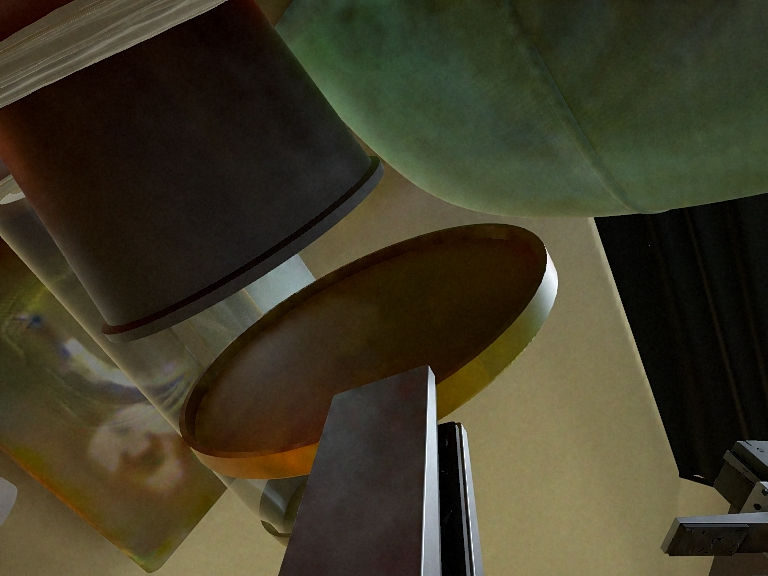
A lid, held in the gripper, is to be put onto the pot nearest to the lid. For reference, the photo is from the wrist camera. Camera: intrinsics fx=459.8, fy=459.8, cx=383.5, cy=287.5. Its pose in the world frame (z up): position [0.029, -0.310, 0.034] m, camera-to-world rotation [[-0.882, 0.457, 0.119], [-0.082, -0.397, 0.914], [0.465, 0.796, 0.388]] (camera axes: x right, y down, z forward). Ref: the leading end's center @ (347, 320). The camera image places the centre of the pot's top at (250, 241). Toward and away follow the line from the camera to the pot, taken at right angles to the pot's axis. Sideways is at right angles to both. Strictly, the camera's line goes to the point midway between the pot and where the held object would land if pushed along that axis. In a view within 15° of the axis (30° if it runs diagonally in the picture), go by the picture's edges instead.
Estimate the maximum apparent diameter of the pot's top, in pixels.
324 px
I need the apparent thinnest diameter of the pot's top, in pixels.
56 px
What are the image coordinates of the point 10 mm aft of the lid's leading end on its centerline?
(361, 341)
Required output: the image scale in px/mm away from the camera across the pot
0.5
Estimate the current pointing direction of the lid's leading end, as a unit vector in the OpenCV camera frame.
[-0.45, -0.80, -0.38]
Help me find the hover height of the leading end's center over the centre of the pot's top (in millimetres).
40.0 mm
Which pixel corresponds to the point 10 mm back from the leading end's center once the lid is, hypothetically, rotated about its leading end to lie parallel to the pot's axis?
(361, 341)
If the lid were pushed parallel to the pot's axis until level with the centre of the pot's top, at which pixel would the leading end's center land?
(285, 224)
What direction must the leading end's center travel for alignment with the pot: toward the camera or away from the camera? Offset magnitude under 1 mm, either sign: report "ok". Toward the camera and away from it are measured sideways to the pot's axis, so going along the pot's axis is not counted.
away
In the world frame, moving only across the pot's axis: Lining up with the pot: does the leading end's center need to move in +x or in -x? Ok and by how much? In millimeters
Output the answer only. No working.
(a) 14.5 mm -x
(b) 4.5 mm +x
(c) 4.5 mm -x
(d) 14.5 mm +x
d
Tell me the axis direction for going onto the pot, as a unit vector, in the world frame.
[0.00, 0.00, -1.00]
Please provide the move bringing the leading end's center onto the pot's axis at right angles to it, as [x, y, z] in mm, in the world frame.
[14.5, 4.7, 0.0]
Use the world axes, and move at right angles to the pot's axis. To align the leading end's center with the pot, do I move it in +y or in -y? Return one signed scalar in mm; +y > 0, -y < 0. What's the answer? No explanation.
4.7
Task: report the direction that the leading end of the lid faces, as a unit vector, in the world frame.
[-0.01, 0.01, -1.00]
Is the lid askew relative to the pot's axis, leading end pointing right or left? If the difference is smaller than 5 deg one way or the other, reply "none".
none
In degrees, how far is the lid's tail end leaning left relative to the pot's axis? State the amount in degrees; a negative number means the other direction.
1
